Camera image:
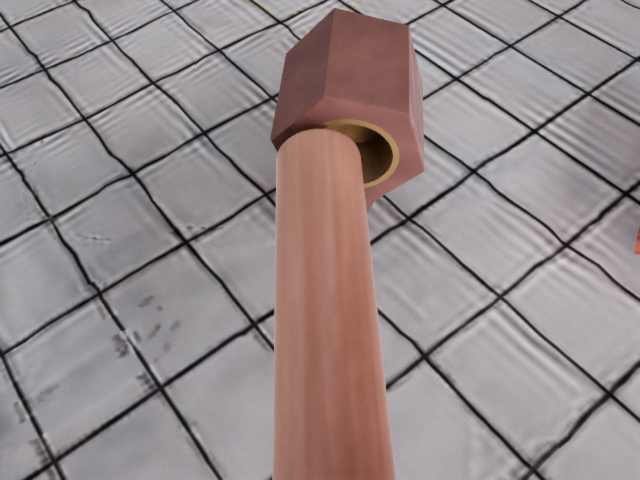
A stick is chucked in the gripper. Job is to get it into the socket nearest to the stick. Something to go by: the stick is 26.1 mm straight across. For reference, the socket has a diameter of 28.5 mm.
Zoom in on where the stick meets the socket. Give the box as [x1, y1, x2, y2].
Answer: [150, 50, 520, 420]
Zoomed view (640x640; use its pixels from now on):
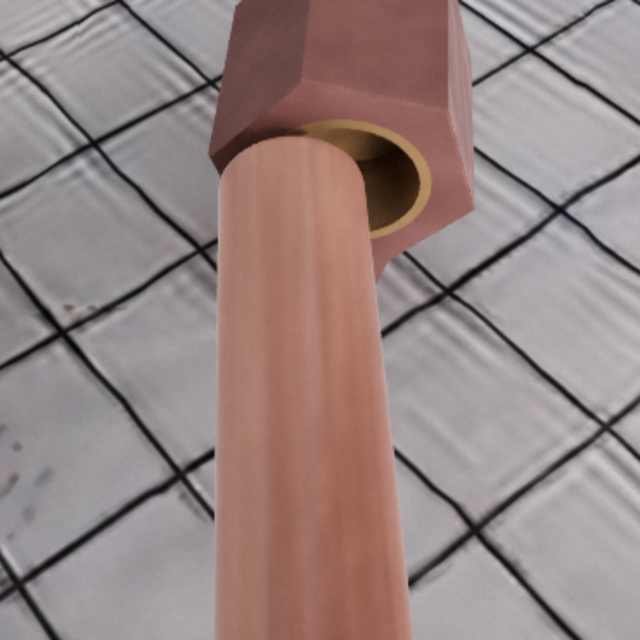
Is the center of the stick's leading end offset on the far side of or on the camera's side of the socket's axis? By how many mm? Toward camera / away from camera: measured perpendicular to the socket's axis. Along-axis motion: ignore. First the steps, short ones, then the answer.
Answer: Leading end at (291, 186), socket at (343, 184)
Gap along the axis ≈ 6.2 mm
Pushed straight in, it lands at (294, 161)
Its miss has a component of 17.9 px towards the camera
Scale that way ≈ 3.77 px/mm
Offset = 17.9 / 3.77 = 4.7 mm
Final answer: Camera's side, 4.7 mm
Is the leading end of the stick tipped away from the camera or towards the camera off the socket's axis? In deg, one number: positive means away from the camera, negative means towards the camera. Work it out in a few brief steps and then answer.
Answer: If it were straight, the stick would be seen about 47° from end-on
It's seen about 45° from end-on
Its rear end leans 47 - 45 = 2° towards the camera, so its leading end points away from the camera
Final answer: 2
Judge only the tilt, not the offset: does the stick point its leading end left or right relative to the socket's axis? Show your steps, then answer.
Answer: Leading end at (291, 186)
50 mm back along its center line: (302, 425)
If it were straight, that would be at (262, 430)
The difference has a component of 39.6 px right
At about 6.64 px/mm, that's 39.6 / 6.64 = 6.0 mm
Its rear end leans asin(6.0 / 50) = 7° that way, so its leading end points left
Final answer: Left
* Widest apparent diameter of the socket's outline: 152 px
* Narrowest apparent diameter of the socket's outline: 105 px
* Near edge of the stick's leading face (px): (294, 132)
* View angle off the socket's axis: 47°
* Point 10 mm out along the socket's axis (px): (340, 225)
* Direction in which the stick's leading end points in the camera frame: [-0.04, -0.80, 0.60]
